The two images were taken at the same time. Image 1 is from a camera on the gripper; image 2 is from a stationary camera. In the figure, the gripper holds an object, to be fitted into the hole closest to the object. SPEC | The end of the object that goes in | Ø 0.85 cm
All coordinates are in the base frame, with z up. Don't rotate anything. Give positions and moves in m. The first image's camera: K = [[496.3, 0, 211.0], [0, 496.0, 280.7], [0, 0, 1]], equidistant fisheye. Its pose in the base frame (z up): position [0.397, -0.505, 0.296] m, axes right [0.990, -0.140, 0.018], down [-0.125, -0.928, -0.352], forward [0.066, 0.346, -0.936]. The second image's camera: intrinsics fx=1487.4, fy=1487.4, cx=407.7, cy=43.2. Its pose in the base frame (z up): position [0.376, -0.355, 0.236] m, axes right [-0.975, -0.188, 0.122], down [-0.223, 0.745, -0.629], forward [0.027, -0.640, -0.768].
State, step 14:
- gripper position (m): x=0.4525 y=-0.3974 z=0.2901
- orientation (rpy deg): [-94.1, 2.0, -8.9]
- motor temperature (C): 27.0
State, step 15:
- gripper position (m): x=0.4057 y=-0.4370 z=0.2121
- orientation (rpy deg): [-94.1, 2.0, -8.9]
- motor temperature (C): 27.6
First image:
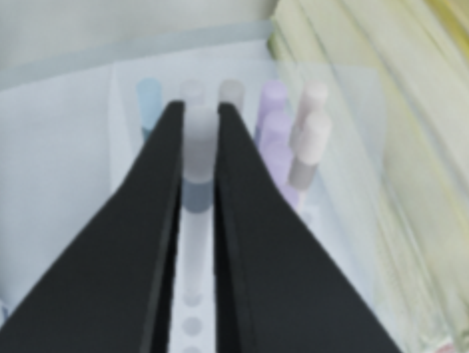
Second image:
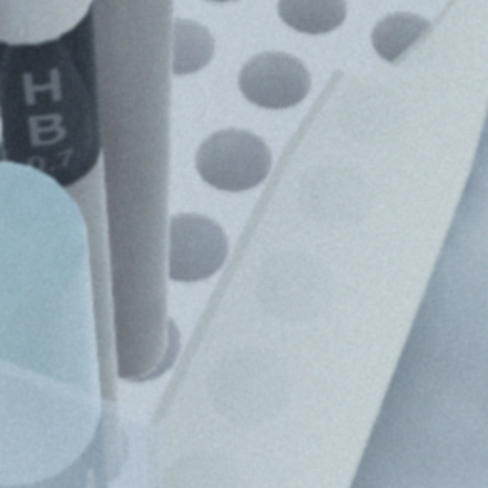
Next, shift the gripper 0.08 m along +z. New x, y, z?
x=0.4057 y=-0.4370 z=0.2921

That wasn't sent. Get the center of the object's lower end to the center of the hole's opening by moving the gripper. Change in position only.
x=-0.0003 y=-0.0028 z=-0.0033

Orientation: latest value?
[-94.1, 2.0, -8.9]

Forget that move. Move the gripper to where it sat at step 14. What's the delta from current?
x=0.0468 y=0.0396 z=0.0780
